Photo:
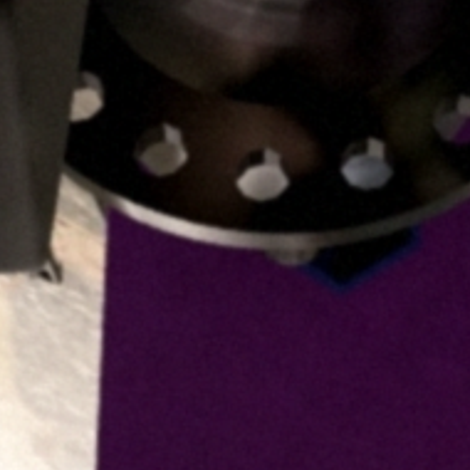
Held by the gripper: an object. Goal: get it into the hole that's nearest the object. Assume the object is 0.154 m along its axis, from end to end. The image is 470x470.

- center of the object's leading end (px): x=293, y=227
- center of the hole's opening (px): x=344, y=202
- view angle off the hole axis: 20°
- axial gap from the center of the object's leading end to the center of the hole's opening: 9 mm
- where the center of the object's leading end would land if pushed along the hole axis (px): x=318, y=252
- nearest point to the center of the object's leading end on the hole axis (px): x=321, y=176
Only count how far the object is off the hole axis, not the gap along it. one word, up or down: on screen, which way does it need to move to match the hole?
up
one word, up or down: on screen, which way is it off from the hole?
down
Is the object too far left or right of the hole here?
left
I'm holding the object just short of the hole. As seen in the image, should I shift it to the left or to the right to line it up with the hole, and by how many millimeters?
To the right, 3 mm
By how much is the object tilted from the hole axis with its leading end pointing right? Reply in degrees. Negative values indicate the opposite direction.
-14
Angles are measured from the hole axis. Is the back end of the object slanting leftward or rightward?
It slants rightward.
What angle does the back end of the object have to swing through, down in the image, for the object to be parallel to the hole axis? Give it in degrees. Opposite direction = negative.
+6
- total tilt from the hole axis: 16°
